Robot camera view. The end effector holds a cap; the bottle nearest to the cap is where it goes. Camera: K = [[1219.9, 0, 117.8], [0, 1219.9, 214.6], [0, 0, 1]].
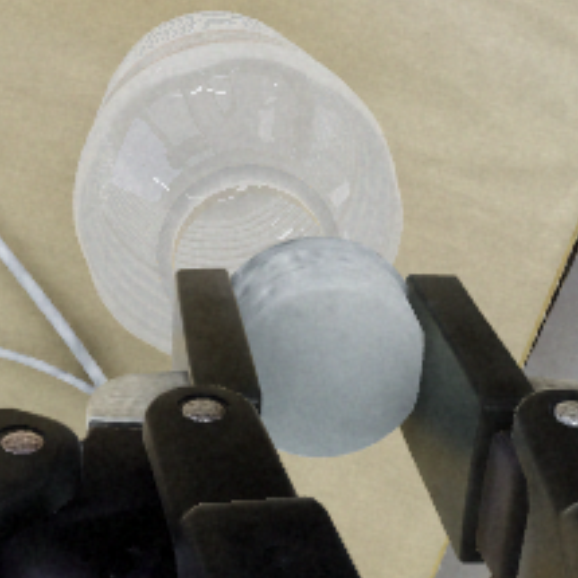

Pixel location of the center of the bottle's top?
x=249, y=260
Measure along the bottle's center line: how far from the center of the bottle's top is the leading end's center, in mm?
Unclear from nearly end-on: probably 17 to 38 mm. A side view would help.
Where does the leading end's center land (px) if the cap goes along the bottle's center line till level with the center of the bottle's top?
x=289, y=272
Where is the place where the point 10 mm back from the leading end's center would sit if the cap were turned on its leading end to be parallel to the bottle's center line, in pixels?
x=320, y=354
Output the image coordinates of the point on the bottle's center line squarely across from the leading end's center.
x=265, y=317
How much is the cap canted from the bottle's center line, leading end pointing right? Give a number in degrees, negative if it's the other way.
-1
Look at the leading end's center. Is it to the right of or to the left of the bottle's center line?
right
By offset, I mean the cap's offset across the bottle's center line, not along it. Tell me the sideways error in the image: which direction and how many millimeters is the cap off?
Right, 5.5 mm
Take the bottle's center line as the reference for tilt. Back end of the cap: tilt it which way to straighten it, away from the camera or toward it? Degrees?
Toward the camera, 10°
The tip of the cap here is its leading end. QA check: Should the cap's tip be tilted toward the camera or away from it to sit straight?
The tip should be tilted 10° away from the camera.
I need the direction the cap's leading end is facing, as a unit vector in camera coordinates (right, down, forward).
[-0.03, -0.36, 0.93]
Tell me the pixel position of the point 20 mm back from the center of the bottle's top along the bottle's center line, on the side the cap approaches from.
x=259, y=294
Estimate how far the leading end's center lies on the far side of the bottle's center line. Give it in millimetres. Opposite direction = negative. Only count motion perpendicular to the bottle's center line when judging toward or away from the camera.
+3.9
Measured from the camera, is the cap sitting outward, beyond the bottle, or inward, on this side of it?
Outward
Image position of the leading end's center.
x=311, y=331
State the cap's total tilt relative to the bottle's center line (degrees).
10
